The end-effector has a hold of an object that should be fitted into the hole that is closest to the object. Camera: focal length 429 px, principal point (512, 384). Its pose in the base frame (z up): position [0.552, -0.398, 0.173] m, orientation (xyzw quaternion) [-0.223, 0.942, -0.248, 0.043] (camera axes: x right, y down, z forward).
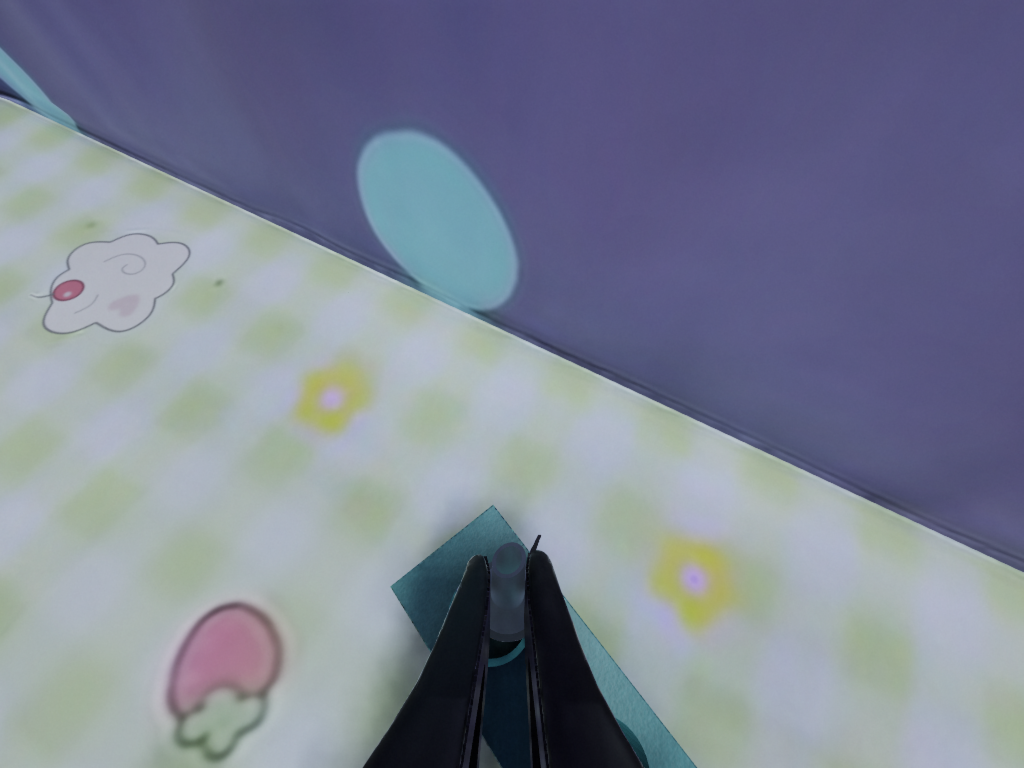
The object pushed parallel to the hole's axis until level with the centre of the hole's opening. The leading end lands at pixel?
(507, 598)
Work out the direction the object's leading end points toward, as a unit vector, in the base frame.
[-0.06, 0.08, -1.00]
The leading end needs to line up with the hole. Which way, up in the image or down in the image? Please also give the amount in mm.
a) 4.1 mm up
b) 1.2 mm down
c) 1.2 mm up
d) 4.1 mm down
d
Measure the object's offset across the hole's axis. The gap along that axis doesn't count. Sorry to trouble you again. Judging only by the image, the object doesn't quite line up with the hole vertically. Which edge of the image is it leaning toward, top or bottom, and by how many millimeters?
Top, 4.1 mm
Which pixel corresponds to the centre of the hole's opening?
(490, 615)
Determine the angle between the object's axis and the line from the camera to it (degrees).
8°
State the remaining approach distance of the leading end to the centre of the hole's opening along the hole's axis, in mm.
Unclear when looking along the axis: probably 0 to 13 mm. A look from the side would settle it.
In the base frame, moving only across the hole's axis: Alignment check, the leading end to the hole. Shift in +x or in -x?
+x
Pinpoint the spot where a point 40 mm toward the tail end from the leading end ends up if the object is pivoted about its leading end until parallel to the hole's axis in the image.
(511, 587)
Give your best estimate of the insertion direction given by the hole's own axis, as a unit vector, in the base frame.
[0.00, 0.00, -1.00]
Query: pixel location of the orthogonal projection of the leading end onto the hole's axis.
(490, 615)
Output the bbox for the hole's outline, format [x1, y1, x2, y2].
[447, 569, 533, 666]
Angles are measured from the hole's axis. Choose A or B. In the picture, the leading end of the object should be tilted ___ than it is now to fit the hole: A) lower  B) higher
B
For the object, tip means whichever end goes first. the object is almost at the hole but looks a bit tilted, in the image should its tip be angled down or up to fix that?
its tip should be angled up.
